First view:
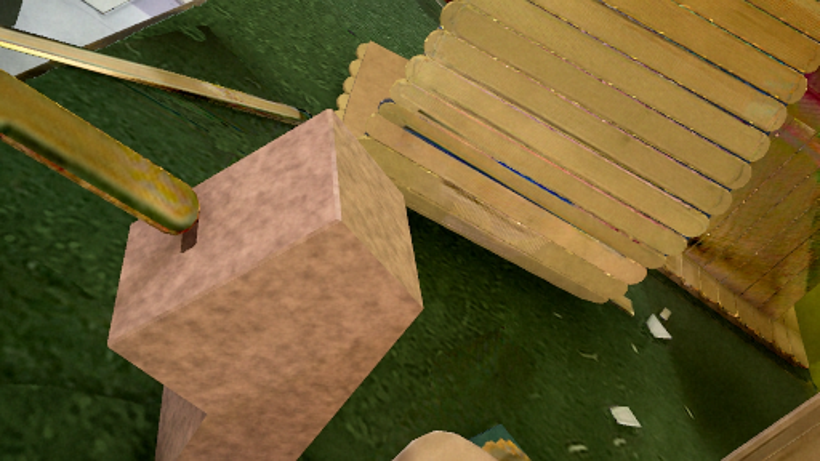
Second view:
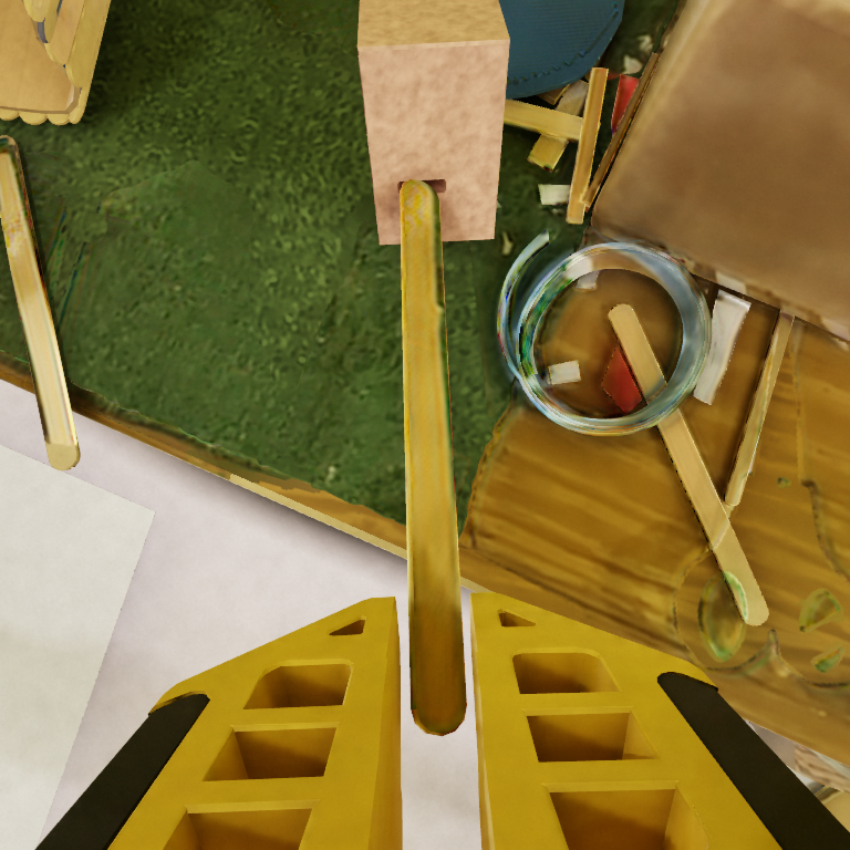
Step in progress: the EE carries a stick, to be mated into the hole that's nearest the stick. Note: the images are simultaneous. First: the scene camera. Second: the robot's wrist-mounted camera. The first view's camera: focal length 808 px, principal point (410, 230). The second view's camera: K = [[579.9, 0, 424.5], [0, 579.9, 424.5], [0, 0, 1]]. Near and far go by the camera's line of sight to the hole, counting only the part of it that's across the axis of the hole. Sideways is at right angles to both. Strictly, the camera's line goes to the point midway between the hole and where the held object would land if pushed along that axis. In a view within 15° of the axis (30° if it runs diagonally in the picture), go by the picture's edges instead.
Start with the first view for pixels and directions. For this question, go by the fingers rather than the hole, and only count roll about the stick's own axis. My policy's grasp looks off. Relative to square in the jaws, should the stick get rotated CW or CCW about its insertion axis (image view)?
CCW
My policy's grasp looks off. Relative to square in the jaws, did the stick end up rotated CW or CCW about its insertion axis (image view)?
CW
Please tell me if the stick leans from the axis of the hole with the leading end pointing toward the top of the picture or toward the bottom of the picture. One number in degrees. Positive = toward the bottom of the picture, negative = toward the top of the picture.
-10
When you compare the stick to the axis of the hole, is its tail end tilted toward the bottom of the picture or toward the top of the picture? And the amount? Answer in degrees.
10° down
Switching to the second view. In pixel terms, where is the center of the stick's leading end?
(419, 182)
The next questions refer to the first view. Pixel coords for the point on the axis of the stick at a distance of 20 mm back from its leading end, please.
(92, 158)
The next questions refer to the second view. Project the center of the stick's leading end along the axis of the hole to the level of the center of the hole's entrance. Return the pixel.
(419, 181)
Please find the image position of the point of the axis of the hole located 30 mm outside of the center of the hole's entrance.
(428, 272)
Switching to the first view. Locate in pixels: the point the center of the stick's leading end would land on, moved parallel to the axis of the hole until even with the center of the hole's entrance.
(197, 221)
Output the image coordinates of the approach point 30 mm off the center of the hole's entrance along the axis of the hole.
(55, 109)
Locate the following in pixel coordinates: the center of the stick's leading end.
(196, 220)
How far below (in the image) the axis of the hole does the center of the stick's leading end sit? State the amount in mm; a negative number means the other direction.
-1.6
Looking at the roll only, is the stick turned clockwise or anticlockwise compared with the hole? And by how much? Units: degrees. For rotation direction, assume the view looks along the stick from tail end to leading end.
27° clockwise
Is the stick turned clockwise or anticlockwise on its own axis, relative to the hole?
Clockwise
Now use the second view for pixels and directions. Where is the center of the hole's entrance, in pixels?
(422, 187)
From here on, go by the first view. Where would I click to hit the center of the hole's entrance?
(190, 227)
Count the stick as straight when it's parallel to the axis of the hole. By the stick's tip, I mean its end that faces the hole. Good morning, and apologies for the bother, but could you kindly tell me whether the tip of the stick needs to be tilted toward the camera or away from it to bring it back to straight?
Away
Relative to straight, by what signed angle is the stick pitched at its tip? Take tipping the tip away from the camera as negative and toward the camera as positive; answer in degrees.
+8°
